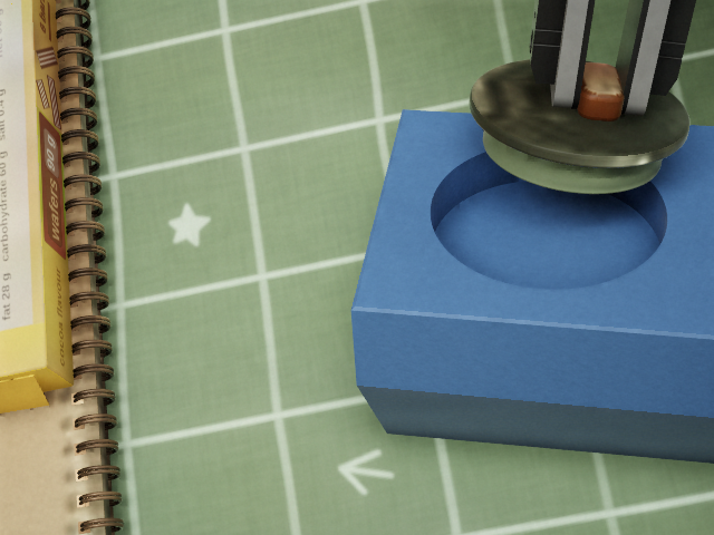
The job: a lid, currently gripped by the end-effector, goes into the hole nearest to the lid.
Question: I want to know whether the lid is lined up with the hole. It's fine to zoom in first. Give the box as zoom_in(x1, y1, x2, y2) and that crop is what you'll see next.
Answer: zoom_in(304, 0, 714, 410)
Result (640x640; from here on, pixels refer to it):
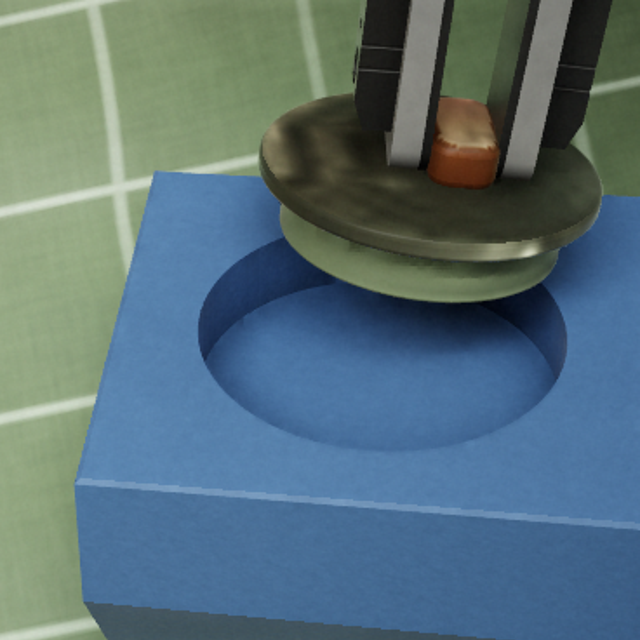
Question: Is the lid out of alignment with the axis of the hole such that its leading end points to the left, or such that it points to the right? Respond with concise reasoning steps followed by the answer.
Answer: Leading end at (417, 233)
20 mm back along its center line: (436, 130)
If it were straight, that would be at (424, 138)
The difference has a component of 11.3 px to the right
At about 5.94 px/mm, that's 11.3 / 5.94 = 1.9 mm
Its tail end leans asin(1.9 / 20) = 5° that way, so its leading end points to the left
So: Left
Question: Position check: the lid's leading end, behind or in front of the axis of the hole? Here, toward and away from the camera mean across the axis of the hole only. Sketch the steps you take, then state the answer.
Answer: Leading end at (417, 233), hole at (380, 328)
Gap along the axis ≈ 7.3 mm
Pushed straight in, it lands at (415, 266)
Its miss has a component of 63.8 px away from the viewer
Scale that way ≈ 3.47 px/mm
Offset = 63.8 / 3.47 = 18.4 mm
So: Behind
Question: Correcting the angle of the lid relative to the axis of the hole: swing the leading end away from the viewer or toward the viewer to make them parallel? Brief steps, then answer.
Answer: Leading end at (417, 233)
20 mm back along its center line: (436, 130)
If it were straight, that would be at (424, 138)
The difference has a component of 9.5 px away from the viewer
At about 3.22 px/mm, that's 9.5 / 3.22 = 3.0 mm
Its tail end leans asin(3.0 / 20) = 9° that way, so its leading end points toward the viewer
So: Away
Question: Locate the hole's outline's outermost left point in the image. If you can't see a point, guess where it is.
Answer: (198, 318)
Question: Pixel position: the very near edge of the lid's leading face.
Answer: (415, 301)
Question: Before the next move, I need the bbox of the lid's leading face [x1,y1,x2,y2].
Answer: [279, 171, 556, 303]
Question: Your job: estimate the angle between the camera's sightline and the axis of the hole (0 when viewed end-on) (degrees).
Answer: 51°
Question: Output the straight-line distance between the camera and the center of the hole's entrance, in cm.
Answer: 34.2 cm
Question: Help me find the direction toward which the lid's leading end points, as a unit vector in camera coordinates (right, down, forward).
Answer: [-0.07, 0.83, 0.55]
